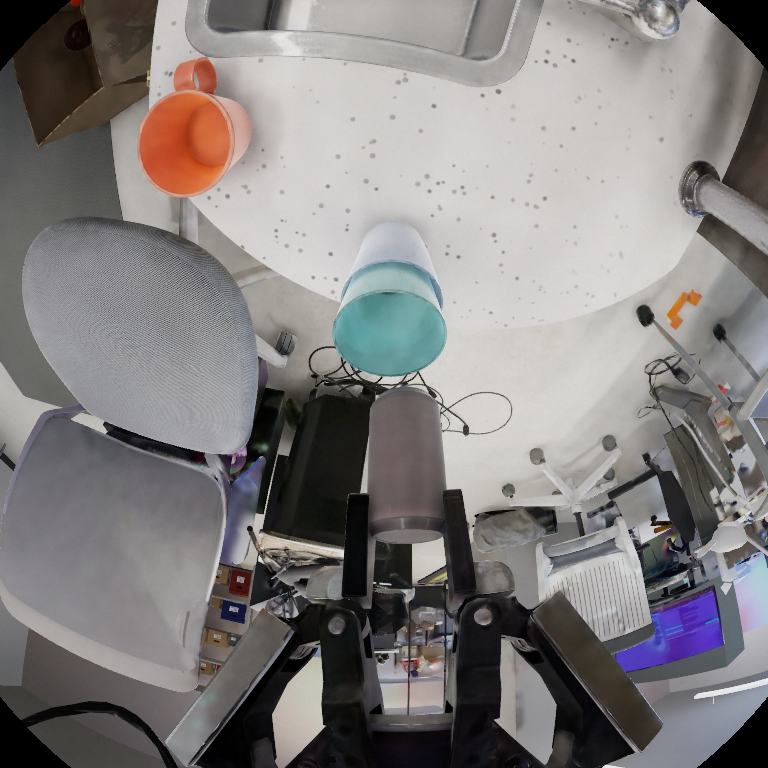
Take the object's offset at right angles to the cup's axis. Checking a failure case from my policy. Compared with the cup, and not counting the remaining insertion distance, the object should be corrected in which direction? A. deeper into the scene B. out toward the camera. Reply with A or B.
B
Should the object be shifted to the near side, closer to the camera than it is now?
Yes
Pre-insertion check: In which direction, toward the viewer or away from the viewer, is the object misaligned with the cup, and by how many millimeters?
Away from the viewer, 16.5 mm
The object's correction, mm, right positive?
-6.1 mm
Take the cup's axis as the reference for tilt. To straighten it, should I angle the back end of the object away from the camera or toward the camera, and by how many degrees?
Toward the camera, 5 degrees
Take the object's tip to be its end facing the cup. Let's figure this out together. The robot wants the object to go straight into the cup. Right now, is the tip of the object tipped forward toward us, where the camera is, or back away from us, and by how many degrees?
Forward toward us, 5 degrees.
